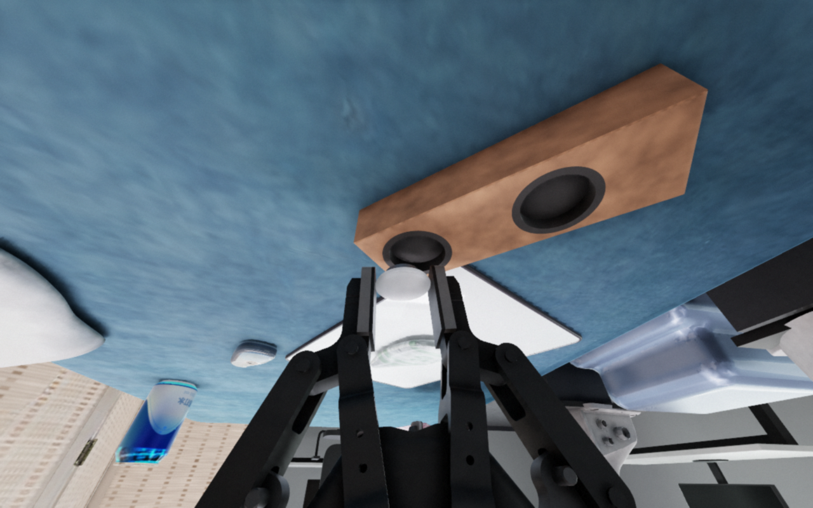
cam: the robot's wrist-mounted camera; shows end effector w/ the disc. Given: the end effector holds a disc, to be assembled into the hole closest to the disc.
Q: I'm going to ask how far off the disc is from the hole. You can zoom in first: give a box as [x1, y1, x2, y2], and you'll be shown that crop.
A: [300, 180, 460, 340]
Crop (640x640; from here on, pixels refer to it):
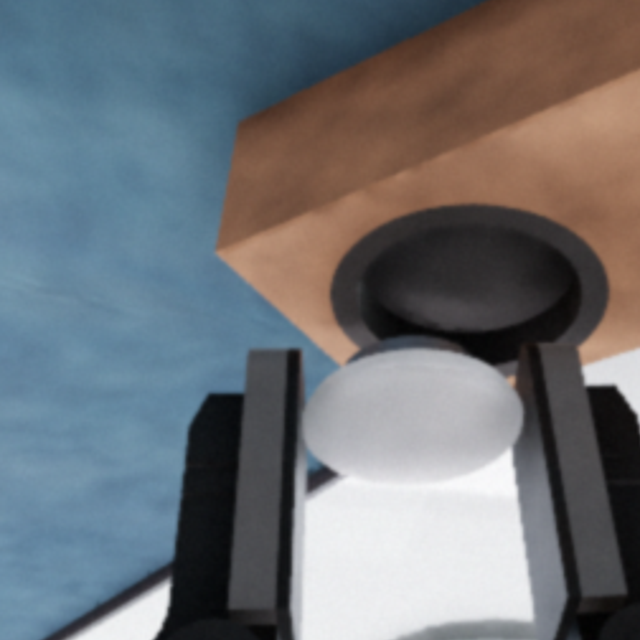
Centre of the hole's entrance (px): [469, 301]
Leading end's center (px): [410, 377]
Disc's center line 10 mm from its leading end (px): [413, 440]
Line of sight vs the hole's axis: 51°
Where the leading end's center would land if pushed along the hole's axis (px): [411, 299]
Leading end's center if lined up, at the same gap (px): [470, 379]
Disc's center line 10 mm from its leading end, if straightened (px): [408, 439]
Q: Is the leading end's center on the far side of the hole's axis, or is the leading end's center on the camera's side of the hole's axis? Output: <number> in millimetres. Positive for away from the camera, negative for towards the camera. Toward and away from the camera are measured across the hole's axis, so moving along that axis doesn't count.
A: -0.4
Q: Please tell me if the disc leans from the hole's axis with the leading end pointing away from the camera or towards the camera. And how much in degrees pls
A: Towards, 1°
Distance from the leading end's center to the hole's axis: 8.3 mm
